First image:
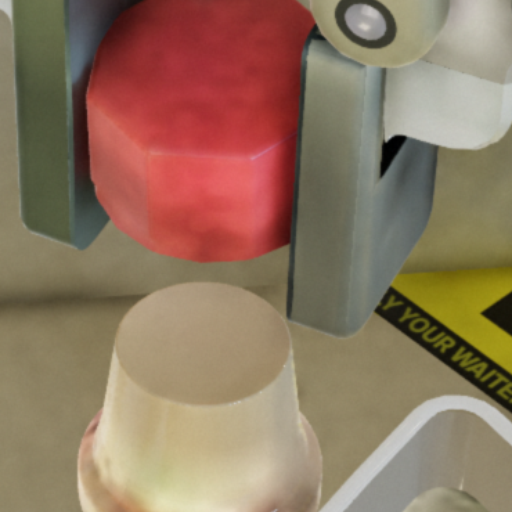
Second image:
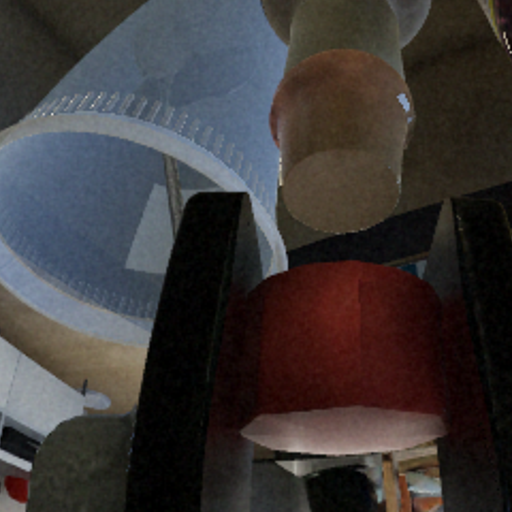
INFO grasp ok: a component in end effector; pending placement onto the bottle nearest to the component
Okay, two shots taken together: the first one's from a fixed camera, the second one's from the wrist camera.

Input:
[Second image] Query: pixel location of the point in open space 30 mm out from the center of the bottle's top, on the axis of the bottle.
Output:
(340, 377)

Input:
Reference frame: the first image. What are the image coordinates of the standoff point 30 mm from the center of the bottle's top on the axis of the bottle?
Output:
(207, 124)

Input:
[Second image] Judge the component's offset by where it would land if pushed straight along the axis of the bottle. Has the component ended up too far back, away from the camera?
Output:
No

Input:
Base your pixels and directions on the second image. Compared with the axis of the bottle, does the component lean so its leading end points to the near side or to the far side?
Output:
near side

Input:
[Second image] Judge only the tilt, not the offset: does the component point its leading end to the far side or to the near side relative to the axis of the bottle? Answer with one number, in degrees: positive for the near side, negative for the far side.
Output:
5

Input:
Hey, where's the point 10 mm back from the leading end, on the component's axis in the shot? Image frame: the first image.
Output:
(216, 98)

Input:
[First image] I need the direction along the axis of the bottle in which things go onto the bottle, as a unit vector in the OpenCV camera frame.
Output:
[0.00, 0.73, 0.68]

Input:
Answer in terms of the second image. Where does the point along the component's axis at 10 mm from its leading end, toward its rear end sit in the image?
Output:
(343, 395)

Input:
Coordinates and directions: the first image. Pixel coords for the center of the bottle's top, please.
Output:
(203, 342)

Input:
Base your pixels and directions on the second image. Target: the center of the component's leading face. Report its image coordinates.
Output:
(342, 316)

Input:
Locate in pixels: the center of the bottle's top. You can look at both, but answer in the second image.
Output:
(340, 194)

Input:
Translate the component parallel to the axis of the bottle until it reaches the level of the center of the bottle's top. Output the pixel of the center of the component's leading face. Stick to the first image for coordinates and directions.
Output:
(213, 331)

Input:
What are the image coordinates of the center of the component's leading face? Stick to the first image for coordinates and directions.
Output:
(217, 169)

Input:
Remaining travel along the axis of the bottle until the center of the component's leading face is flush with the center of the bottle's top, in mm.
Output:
22.7 mm

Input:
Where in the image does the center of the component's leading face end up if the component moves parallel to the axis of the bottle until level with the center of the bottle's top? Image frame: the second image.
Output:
(343, 186)

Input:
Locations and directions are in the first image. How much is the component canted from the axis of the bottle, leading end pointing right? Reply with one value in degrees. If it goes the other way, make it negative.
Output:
2
